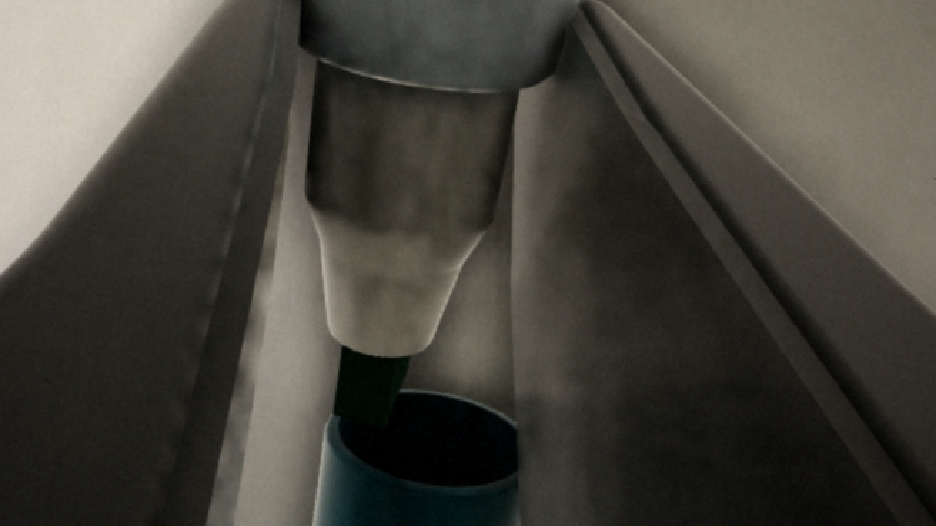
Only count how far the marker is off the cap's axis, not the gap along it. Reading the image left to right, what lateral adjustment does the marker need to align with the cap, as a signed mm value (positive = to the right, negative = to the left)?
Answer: +4.5 mm
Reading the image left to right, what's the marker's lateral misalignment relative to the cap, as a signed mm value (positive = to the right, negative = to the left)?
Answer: -4.5 mm
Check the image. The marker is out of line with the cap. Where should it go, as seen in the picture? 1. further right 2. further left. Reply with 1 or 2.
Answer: 1
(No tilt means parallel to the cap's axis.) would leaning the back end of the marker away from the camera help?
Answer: yes
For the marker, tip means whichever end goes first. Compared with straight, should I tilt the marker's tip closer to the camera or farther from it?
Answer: Closer to the camera.
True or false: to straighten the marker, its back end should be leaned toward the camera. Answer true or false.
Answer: false
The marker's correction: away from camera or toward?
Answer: Away from the camera.
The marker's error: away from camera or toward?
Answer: Toward the camera.
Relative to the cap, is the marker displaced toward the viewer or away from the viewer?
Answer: Toward the viewer
